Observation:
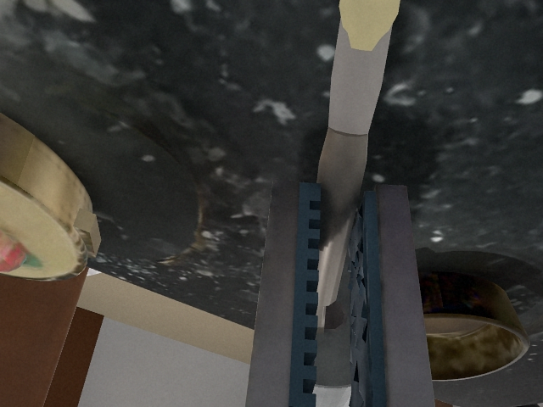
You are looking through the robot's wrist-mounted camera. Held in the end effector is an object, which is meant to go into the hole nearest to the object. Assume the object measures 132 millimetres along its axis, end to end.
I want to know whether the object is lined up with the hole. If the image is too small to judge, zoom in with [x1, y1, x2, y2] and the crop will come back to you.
[230, 267, 370, 407]
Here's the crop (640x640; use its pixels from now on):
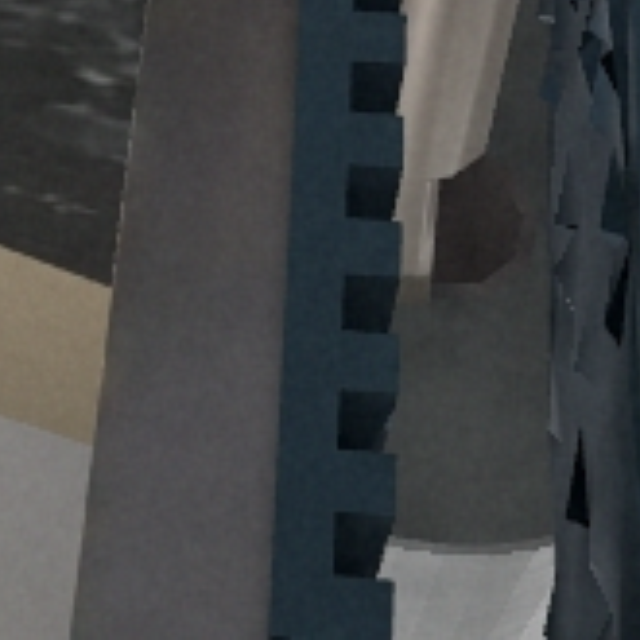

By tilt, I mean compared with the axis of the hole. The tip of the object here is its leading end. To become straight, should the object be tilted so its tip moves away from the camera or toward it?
It should be tilted so its tip moves away from the camera.

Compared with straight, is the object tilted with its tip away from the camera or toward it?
It's tilted with its tip toward the camera.

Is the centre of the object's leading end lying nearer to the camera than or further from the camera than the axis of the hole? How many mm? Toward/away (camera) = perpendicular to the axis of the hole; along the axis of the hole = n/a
7.8 mm nearer

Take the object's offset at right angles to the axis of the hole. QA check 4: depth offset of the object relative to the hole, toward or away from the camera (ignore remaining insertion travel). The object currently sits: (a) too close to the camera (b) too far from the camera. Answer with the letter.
a

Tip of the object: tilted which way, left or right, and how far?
2° to the right

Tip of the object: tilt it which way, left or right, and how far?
2° to the left

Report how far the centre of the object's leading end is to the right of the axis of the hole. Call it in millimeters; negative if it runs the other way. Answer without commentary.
-2.6

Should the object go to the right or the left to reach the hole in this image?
The right

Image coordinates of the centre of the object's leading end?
(386, 291)

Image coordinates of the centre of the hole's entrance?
(446, 218)

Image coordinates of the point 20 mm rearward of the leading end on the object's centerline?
(411, 142)

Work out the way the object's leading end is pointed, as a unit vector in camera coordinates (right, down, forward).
[-0.01, 0.64, 0.76]

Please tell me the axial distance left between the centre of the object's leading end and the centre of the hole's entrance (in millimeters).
3.5

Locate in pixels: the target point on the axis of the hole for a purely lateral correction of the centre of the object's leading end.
(452, 197)

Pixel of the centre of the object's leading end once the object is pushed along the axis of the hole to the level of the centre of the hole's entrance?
(381, 310)
